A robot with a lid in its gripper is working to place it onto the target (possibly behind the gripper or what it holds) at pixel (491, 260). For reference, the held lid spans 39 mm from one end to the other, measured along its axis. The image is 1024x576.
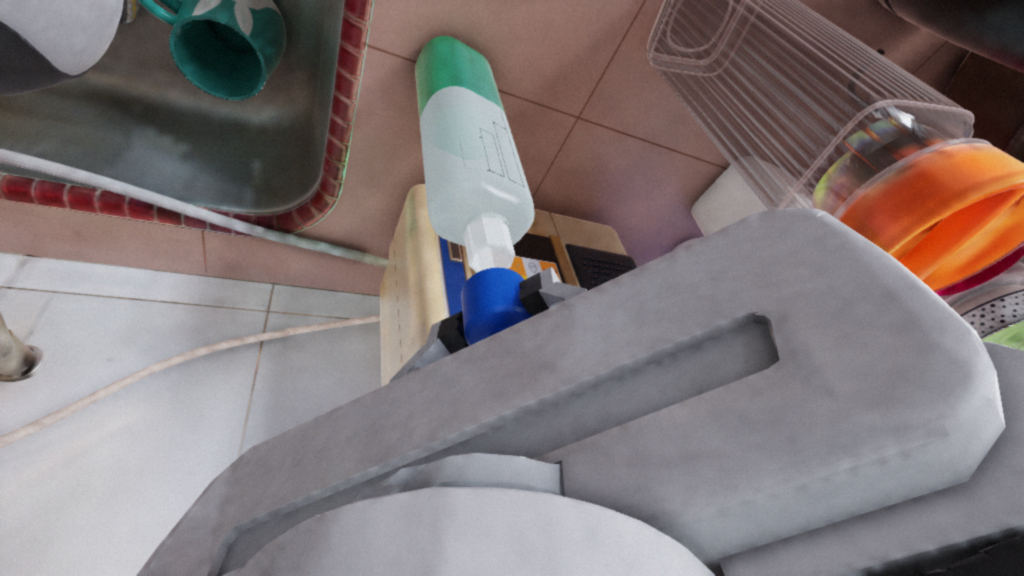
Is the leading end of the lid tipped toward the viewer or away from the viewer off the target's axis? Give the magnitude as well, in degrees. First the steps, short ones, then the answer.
Leading end at [494, 292]
20 mm back along its center line: [500, 326]
If it were straight, that would be at [502, 330]
The difference has a component of 4.6 px toward the viewer
At about 1.36 px/mm, that's 4.6 / 1.36 = 3.4 mm
Its back end leans asin(3.4 / 20) = 10° that way, so its leading end points away from the viewer
=> 10° away
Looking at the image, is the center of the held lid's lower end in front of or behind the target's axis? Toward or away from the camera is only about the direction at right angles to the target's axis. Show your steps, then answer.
Leading end at [494, 292], target at [491, 260]
Gap along the axis ≈ 30.2 mm
Pushed straight on, it lands at [484, 243]
Its miss has a component of 18.2 px toward the viewer
Scale that way ≈ 1.41 px/mm
Offset = 18.2 / 1.41 = 12.9 mm
=> In front
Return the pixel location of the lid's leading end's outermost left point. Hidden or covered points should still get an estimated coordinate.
[461, 298]
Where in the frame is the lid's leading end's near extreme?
[489, 267]
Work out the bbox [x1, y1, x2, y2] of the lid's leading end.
[461, 266, 527, 316]
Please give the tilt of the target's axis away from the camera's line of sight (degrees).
48
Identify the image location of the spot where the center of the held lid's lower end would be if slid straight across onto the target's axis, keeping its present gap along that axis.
[501, 308]
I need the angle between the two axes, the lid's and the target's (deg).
10
